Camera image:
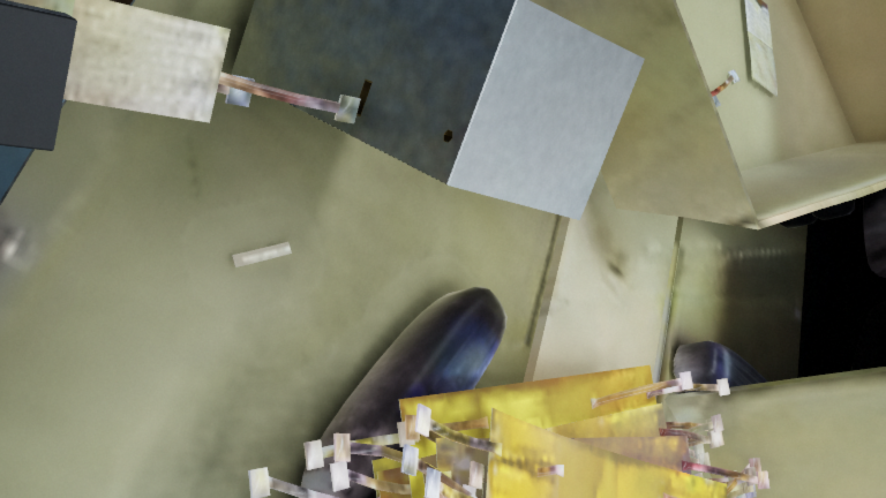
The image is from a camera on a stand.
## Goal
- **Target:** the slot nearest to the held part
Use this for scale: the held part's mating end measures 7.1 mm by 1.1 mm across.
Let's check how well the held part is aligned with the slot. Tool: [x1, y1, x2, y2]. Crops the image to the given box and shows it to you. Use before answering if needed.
[220, 60, 370, 210]
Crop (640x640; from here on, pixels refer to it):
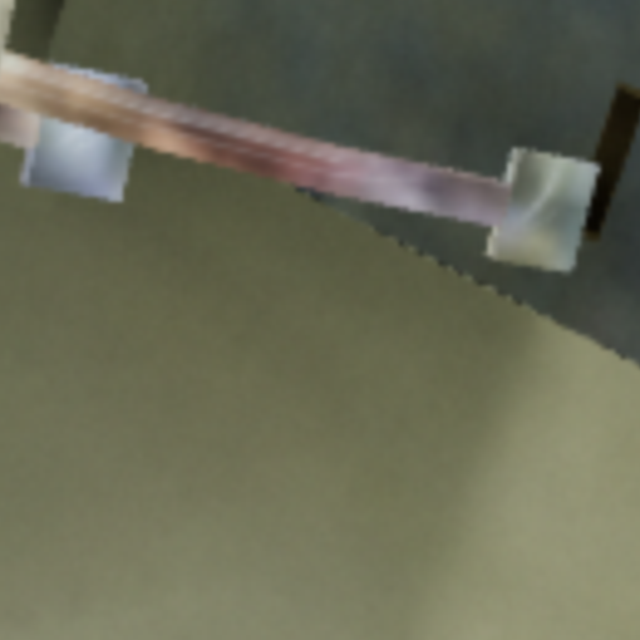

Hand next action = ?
Tilt the held part's tail end 4.4° up in the image, pivoting on its leading end. Move the held part 3.9 mm up in the image. Then slide it straight in.

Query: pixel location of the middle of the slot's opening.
(608, 162)

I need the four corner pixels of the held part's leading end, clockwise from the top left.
(592, 163), (601, 167), (571, 273), (562, 269)

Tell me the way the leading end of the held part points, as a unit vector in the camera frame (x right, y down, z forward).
[0.74, 0.07, 0.67]

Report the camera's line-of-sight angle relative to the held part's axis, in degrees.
54.5

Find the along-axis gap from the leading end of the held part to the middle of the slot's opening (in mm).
0.9

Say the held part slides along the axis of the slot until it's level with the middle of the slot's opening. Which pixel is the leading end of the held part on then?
(592, 222)

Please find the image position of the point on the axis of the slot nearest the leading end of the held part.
(597, 159)
